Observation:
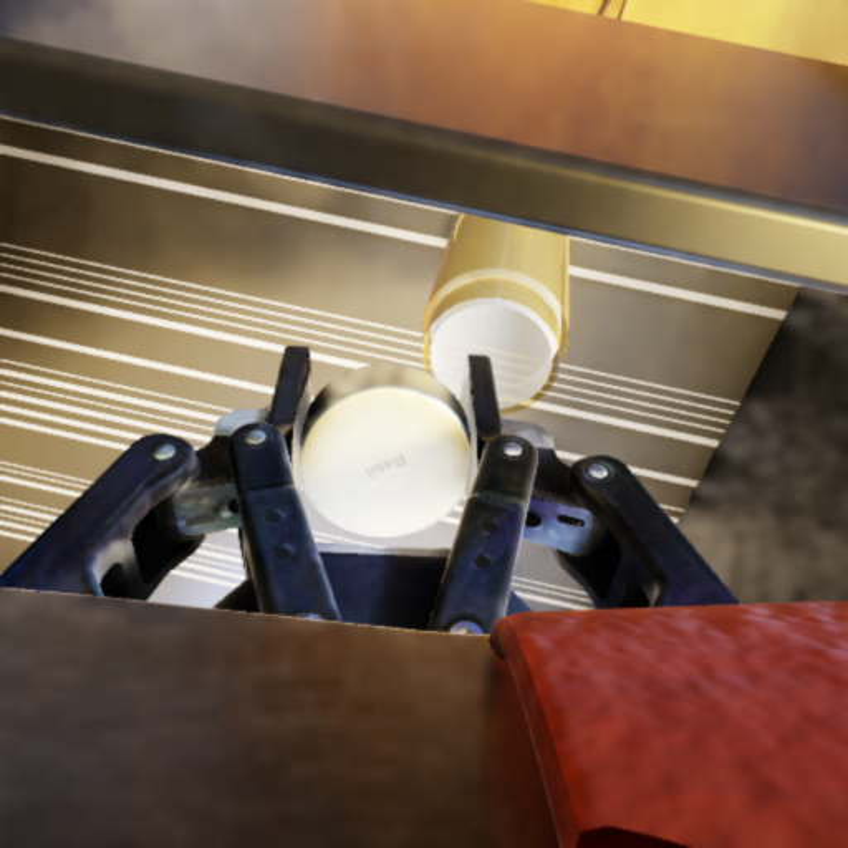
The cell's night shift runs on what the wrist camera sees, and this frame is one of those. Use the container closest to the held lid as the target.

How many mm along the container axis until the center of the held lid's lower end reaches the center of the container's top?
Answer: 42 mm
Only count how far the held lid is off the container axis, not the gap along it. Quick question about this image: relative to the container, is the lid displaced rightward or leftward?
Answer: It's displaced leftward.
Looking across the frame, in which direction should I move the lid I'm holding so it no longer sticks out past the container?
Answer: To the right.
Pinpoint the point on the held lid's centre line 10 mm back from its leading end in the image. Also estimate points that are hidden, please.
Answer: x=386, y=459
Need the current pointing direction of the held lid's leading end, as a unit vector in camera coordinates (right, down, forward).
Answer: [-0.05, -0.46, 0.89]
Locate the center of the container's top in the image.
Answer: x=493, y=338
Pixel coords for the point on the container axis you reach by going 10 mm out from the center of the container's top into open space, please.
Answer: x=490, y=356
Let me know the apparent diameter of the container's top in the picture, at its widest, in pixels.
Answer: 142 px
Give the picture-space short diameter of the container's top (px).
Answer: 122 px
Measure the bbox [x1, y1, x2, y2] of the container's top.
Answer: [423, 273, 565, 396]
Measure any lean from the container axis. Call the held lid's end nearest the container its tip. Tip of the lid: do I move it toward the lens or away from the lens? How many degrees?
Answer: Toward the lens, 12°
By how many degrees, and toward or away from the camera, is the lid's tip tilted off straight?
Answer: 12 degrees, away from the camera.
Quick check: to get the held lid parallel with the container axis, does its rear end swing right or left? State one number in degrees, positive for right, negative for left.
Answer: -10
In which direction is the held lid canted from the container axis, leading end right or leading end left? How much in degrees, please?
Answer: Left, 10°
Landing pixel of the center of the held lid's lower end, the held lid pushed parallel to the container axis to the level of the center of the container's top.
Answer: x=412, y=356
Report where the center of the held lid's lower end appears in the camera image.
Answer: x=385, y=440
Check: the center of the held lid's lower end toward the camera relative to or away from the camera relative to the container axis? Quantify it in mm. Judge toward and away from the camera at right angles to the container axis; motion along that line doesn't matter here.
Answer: Away, 13 mm
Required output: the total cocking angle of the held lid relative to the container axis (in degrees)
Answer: 16°
